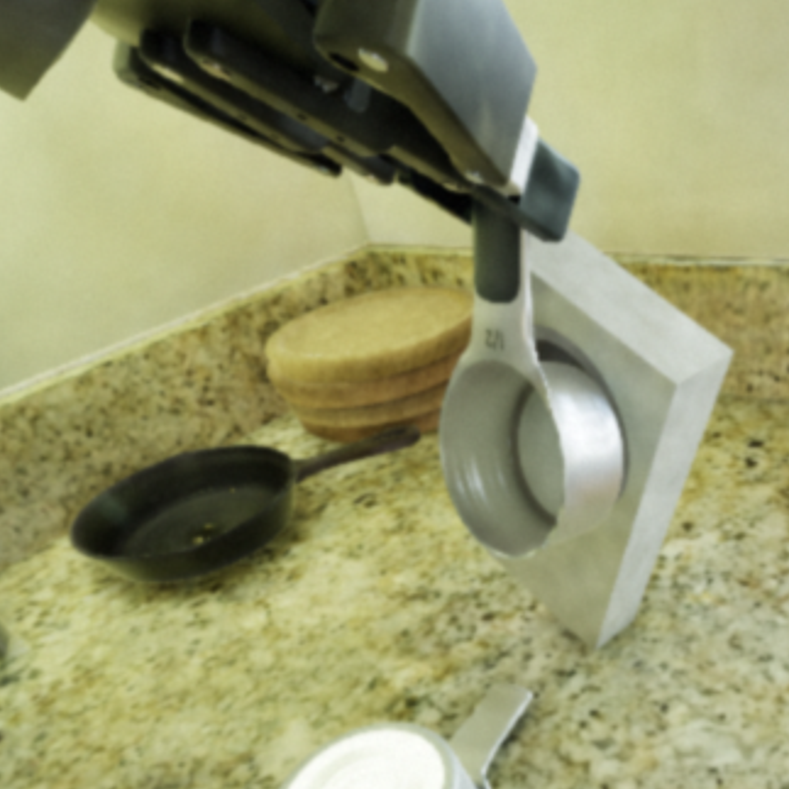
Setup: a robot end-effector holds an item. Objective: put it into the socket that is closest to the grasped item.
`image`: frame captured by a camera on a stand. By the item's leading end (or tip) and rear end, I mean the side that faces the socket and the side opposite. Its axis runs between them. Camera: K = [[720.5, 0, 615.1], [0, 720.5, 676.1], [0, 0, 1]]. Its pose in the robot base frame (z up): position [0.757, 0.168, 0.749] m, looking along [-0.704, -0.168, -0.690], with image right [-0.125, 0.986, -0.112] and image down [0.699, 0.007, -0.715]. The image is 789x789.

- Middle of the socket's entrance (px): (558, 425)
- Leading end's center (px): (564, 452)
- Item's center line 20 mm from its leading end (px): (526, 457)
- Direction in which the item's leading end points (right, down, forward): [0.68, -0.32, 0.67]
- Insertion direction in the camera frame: [0.68, -0.56, 0.47]
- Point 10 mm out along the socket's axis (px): (541, 434)
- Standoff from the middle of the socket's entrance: 16.6 mm
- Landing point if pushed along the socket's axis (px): (593, 435)
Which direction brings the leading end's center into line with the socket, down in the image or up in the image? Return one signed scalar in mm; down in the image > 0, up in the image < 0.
-10.4
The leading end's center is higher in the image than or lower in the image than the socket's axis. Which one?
Lower
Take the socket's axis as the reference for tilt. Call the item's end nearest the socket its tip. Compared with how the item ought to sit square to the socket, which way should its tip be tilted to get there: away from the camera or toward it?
Toward it
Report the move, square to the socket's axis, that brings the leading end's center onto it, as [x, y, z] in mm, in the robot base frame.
[-12.4, -17.2, -0.7]
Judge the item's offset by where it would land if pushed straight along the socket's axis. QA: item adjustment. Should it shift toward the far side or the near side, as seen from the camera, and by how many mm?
Far side, 18.5 mm
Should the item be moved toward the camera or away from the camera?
away from the camera
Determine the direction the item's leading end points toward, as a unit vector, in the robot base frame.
[-0.78, 0.55, -0.31]
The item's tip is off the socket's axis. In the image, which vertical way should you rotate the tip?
Up
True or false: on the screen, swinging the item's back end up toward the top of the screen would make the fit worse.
True
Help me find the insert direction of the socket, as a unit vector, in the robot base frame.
[-0.81, 0.58, 0.00]
